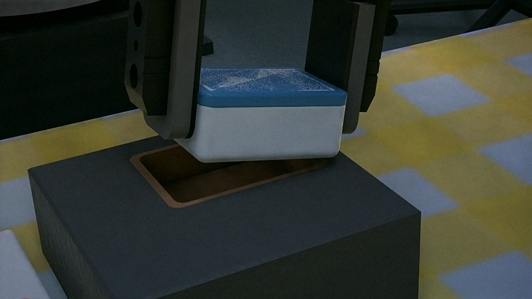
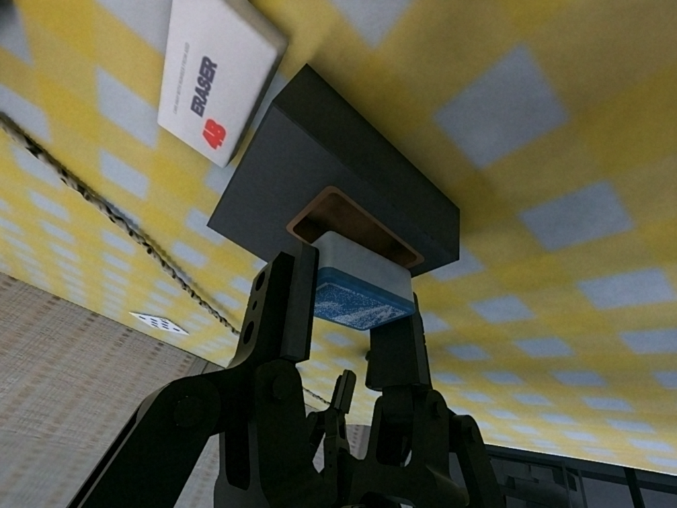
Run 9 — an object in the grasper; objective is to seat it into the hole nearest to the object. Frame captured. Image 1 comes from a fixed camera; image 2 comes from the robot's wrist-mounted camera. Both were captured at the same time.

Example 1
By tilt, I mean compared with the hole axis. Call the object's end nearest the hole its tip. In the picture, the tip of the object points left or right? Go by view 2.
left
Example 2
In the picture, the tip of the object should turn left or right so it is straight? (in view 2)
right
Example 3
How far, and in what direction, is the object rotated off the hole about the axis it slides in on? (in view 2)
2 degrees clockwise
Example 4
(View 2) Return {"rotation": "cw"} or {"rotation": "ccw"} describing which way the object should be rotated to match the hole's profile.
{"rotation": "ccw"}
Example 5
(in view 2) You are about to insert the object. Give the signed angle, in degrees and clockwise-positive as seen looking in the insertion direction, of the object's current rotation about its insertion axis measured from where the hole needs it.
+2°
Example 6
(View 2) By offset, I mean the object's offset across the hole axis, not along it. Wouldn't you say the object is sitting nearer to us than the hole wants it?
No
